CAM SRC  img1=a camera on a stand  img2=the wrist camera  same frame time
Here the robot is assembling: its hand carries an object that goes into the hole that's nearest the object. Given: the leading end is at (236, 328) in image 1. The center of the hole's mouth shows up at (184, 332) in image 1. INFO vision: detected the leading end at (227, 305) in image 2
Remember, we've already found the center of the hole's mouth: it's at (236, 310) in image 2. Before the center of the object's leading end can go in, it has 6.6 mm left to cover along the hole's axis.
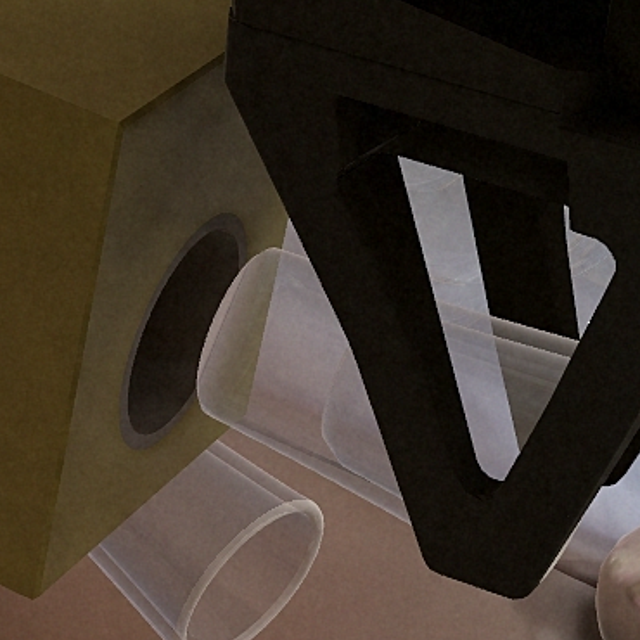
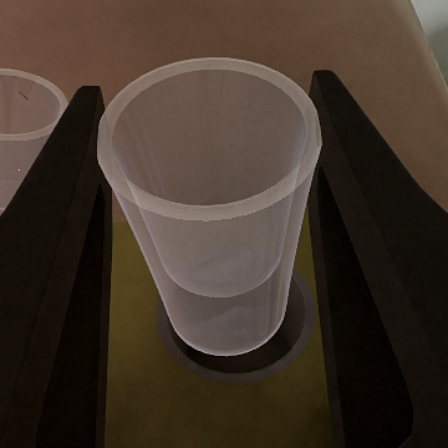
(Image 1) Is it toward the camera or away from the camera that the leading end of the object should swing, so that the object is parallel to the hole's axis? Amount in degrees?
Away, 1°
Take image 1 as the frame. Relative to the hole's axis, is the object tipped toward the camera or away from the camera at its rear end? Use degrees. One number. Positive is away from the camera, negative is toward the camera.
1
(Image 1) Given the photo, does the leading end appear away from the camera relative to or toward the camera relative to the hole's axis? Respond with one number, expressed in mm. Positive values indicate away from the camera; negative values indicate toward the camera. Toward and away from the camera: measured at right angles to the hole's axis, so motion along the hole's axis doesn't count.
0.2
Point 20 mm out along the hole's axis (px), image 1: (313, 388)
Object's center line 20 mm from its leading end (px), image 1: (368, 384)
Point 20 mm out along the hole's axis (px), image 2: (233, 257)
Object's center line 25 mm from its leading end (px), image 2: (220, 232)
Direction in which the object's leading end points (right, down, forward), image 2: [0.00, 0.59, 0.81]
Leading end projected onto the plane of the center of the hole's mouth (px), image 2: (228, 321)
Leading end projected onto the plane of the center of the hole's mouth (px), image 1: (194, 310)
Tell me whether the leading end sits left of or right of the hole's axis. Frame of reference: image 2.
Left
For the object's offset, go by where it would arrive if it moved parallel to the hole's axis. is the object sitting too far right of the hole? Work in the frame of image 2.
no
